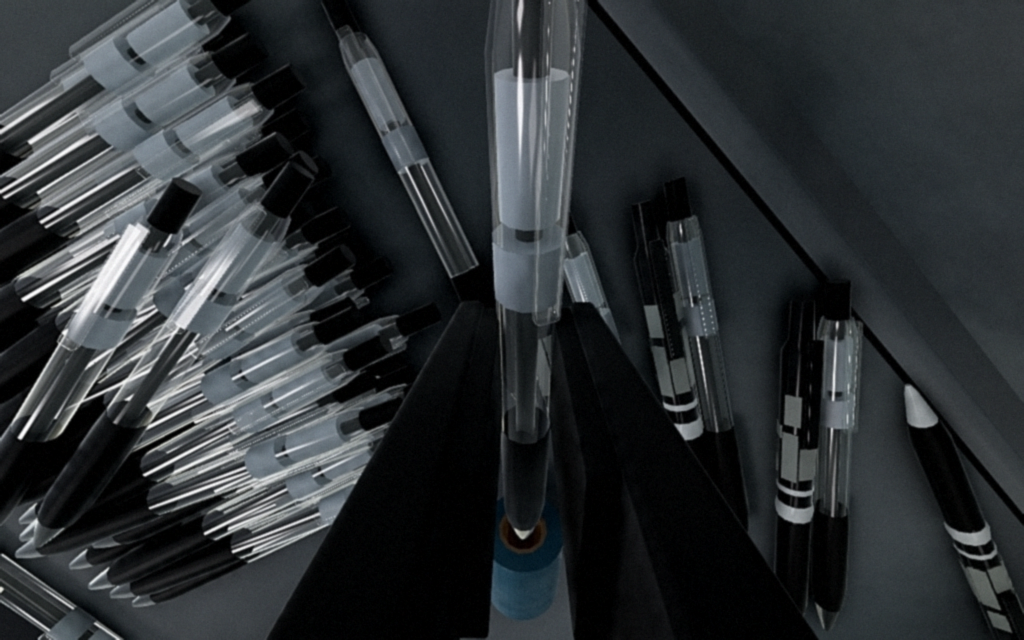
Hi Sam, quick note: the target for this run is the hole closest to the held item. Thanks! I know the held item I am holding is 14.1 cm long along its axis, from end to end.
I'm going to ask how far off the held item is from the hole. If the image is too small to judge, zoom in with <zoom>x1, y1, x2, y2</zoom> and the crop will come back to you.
<zoom>440, 450, 610, 620</zoom>
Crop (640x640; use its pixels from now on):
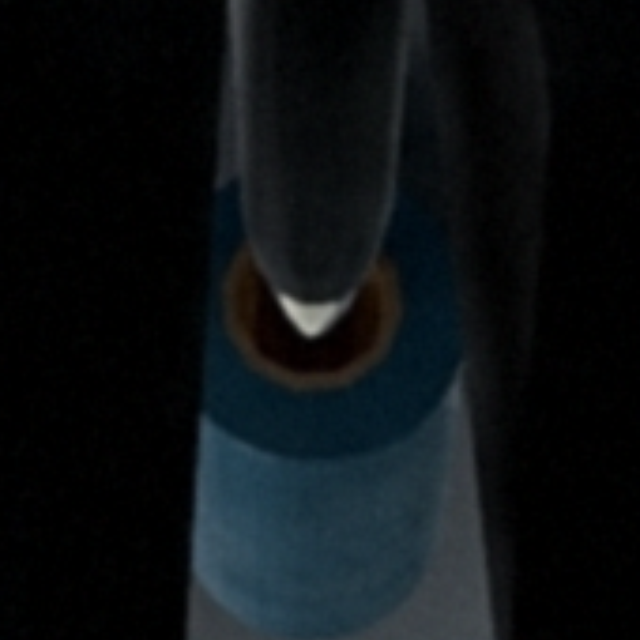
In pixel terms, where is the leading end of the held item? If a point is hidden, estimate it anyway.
[313, 321]
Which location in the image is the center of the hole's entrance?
[311, 297]
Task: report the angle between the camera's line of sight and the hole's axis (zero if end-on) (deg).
28
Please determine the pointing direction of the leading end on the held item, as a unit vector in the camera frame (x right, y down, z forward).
[0.01, 0.75, 0.66]
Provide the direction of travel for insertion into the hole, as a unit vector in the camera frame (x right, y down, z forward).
[0.01, 0.82, 0.58]
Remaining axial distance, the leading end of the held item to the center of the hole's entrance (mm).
1.6 mm
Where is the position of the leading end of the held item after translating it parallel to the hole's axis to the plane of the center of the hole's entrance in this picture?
[313, 331]
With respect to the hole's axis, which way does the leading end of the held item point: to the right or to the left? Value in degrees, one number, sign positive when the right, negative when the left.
0
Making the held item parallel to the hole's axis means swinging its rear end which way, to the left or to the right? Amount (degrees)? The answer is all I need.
0°
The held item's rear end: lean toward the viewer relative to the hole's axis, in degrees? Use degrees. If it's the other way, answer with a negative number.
6
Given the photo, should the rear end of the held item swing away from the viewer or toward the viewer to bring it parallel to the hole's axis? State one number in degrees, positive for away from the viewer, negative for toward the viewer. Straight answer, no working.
6
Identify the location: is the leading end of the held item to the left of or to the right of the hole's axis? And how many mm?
0.2 mm right
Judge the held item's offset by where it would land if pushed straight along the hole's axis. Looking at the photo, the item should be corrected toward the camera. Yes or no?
No
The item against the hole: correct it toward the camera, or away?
away
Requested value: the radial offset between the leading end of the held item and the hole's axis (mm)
2.8
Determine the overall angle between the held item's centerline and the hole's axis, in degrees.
6
